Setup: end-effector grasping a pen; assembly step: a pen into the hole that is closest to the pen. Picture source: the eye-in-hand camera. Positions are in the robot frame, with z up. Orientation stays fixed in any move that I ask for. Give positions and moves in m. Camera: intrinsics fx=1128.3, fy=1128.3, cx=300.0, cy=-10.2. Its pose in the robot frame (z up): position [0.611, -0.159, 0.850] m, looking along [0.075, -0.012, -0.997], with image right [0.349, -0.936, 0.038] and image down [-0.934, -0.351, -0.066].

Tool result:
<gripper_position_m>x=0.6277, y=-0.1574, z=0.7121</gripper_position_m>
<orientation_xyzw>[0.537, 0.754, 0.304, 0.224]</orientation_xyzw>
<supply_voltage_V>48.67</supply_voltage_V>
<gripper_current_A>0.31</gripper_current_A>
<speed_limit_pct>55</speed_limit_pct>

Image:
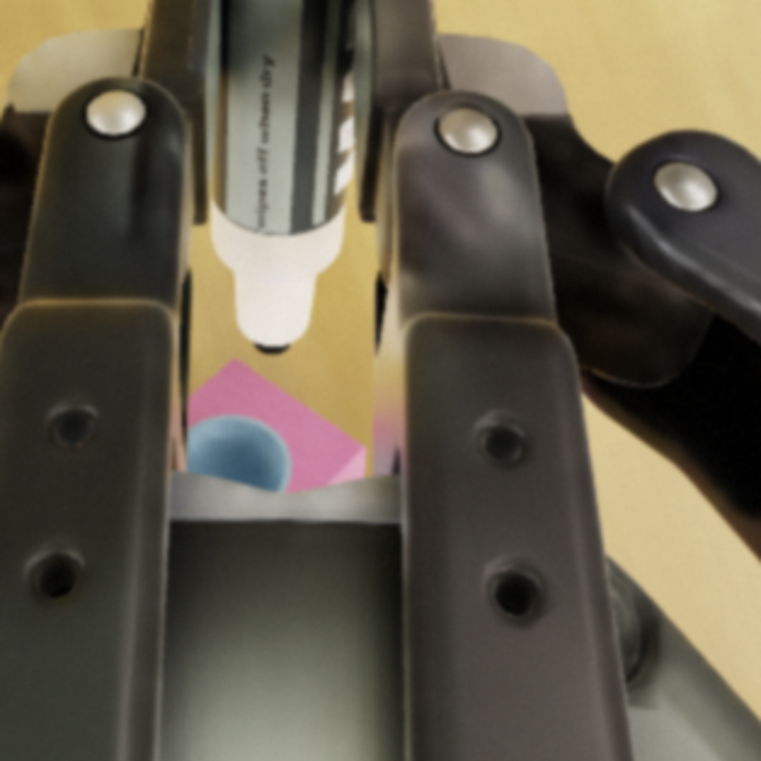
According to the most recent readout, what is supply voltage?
48.67 V

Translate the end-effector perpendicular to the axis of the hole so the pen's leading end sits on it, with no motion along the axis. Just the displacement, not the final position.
x=-0.0019, y=0.0058, z=-0.0001

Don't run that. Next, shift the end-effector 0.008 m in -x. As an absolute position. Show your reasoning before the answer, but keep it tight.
Now at x=0.6277, y=-0.1574, z=0.7121
Move by x=-0.0080, y=0.0000, z=0.0000
x: 0.6277 - 0.0080 = 0.6197
y: -0.1574 + 0.0000 = -0.1574
z: 0.7121 + 0.0000 = 0.7121
Answer: x=0.6197, y=-0.1574, z=0.7121
